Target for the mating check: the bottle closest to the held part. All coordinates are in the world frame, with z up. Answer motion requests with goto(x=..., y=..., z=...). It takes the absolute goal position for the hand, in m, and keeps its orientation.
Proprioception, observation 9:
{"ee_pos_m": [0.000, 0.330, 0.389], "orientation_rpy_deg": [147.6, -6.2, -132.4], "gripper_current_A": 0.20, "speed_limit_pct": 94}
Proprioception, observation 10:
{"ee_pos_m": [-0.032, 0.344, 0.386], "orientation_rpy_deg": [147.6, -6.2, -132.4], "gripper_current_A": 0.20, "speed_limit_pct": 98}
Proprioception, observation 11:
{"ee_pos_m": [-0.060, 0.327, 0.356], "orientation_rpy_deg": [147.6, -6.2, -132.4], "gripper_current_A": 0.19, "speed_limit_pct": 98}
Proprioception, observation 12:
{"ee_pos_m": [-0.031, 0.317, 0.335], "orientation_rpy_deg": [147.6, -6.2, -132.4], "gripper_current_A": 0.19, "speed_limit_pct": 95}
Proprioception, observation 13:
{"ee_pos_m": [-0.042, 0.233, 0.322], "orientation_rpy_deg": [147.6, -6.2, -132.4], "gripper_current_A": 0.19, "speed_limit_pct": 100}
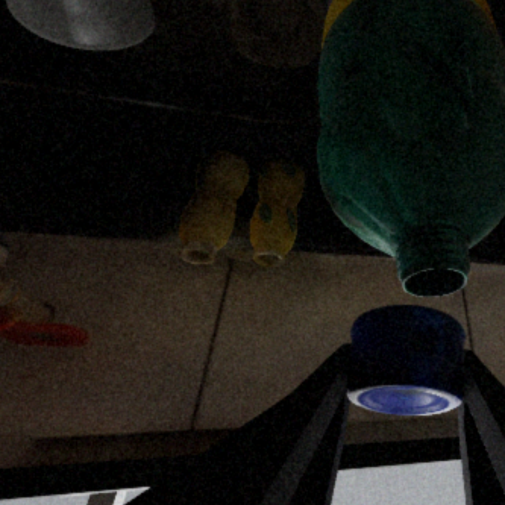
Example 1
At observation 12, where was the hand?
[-0.031, 0.317, 0.335]
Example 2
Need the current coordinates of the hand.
[-0.042, 0.233, 0.322]
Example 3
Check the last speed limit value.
100%
